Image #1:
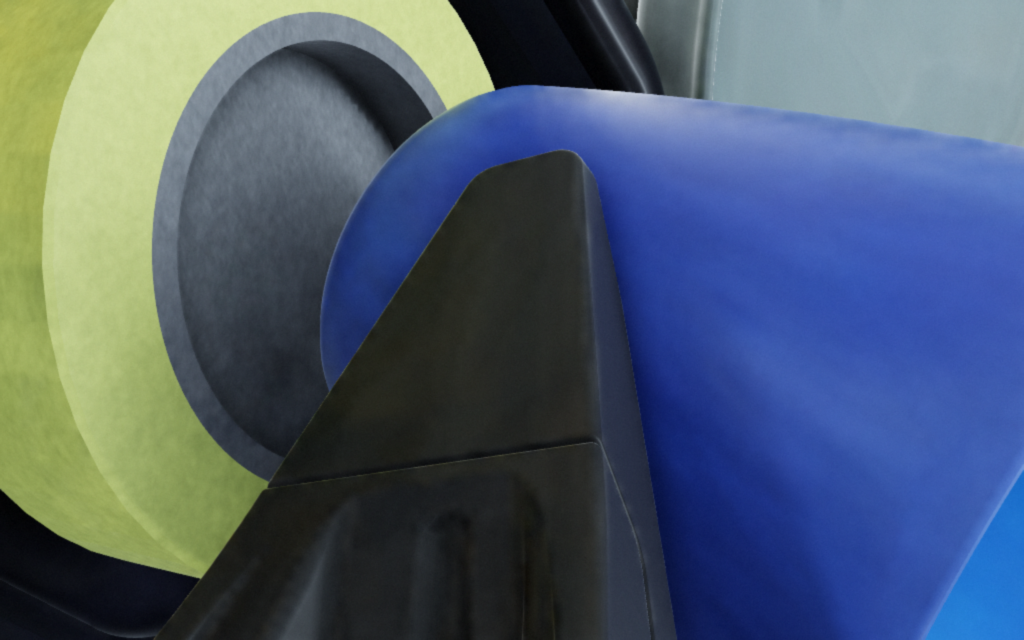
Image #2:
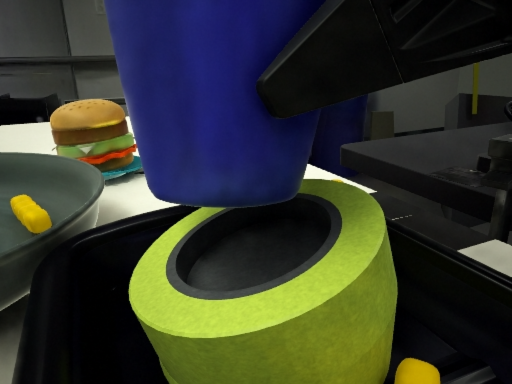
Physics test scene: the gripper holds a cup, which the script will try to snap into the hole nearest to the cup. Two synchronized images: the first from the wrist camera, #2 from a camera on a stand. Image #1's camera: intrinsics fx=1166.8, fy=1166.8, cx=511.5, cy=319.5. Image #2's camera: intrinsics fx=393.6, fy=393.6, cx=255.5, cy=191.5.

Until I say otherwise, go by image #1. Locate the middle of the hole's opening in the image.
[343, 254]

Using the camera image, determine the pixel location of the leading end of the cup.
[467, 271]

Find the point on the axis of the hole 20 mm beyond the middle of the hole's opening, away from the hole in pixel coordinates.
[463, 256]

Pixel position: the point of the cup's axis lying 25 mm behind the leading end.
[608, 350]

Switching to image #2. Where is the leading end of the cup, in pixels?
[225, 194]

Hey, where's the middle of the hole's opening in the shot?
[251, 236]

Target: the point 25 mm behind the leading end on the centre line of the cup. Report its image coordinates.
[225, 121]

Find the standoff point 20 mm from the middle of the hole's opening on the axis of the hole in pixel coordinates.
[233, 186]

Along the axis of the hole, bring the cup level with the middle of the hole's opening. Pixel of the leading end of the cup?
[239, 233]

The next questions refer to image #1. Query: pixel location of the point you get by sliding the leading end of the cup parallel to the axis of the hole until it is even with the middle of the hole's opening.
[374, 269]

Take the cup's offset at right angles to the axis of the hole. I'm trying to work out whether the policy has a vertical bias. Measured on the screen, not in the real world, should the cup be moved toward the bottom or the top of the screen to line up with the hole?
Top

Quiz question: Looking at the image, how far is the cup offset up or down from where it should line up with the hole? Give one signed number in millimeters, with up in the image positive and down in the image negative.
-1.9 mm

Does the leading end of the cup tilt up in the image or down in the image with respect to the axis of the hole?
Up

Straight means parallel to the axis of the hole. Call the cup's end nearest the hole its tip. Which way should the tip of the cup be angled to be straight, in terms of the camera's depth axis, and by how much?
Toward the camera, 8°

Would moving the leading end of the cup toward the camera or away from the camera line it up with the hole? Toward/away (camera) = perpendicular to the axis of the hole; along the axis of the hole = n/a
Toward

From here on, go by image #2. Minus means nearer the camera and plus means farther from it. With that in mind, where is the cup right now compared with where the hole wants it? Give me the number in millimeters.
+5.7 mm

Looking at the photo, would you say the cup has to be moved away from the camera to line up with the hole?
No
